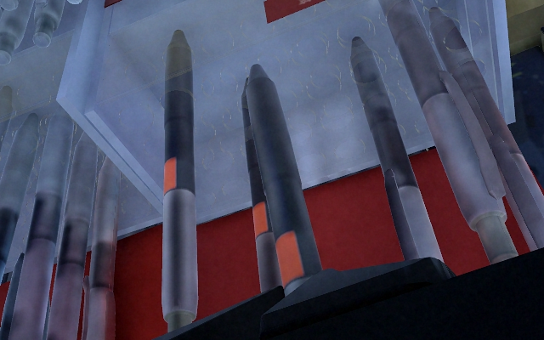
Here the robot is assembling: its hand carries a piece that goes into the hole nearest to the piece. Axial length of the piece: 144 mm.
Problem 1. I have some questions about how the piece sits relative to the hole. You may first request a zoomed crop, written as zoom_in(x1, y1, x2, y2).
zoom_in(220, 0, 340, 120)
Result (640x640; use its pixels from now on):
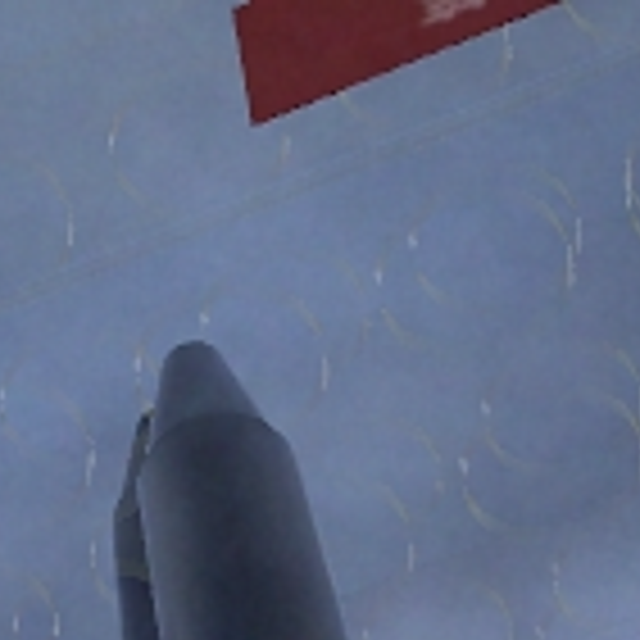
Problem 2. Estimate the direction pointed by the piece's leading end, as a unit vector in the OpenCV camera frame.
[-0.15, -0.70, 0.70]
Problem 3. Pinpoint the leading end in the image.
[190, 357]
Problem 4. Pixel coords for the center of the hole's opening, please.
[232, 375]
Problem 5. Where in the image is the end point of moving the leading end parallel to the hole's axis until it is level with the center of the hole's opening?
[186, 323]
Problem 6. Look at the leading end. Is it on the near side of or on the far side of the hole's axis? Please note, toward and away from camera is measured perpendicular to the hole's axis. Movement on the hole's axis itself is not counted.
Near side
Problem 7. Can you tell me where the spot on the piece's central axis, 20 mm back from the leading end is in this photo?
[233, 548]
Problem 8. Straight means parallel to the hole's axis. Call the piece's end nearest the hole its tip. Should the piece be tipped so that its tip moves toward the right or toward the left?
Its tip should move toward the right.
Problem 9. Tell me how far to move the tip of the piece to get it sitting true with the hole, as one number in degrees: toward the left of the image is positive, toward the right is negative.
-3.2°
